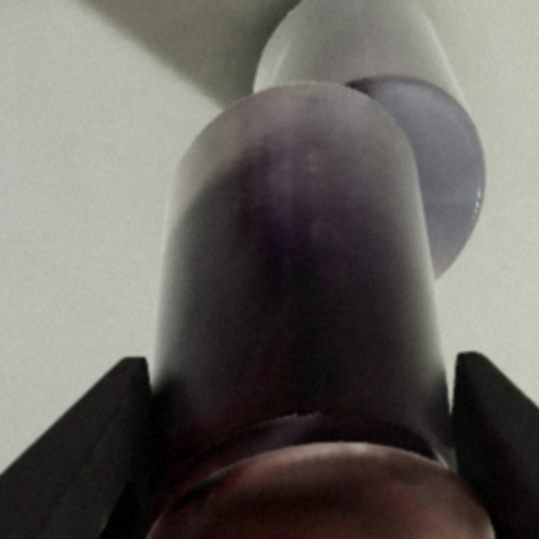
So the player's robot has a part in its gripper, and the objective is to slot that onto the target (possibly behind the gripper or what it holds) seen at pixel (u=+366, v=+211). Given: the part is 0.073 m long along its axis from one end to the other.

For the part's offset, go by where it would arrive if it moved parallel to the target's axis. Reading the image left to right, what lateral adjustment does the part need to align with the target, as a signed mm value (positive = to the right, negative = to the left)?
+12.6 mm
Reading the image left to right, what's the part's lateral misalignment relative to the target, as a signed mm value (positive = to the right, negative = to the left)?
-12.6 mm
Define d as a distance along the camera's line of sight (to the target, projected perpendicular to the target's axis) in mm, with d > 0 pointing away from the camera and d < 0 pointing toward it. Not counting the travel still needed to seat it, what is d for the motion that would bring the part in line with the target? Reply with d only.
4.0
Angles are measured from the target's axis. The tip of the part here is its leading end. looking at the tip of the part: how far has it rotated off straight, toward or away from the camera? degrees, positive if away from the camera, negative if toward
-4.8°
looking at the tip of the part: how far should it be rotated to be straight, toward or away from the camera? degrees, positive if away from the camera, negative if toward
+4.8°
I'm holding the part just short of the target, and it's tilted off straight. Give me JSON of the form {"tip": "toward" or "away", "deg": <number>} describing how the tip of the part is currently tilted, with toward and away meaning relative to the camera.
{"tip": "toward", "deg": 4.8}
